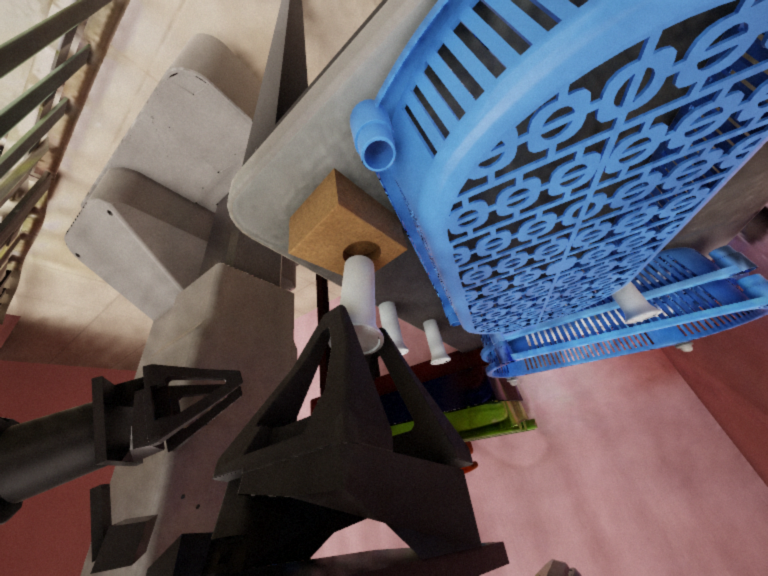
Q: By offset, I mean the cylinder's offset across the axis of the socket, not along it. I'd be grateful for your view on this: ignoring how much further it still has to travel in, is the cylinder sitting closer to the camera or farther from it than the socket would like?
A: farther
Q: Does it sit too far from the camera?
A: Yes.
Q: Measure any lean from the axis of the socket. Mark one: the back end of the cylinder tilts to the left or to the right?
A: left
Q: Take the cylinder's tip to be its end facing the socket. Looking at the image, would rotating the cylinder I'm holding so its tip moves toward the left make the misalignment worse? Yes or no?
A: No
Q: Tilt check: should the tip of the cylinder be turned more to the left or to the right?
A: left
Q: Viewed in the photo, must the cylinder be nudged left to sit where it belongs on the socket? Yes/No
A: No
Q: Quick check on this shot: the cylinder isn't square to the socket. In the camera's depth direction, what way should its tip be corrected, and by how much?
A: Toward the camera, 15°
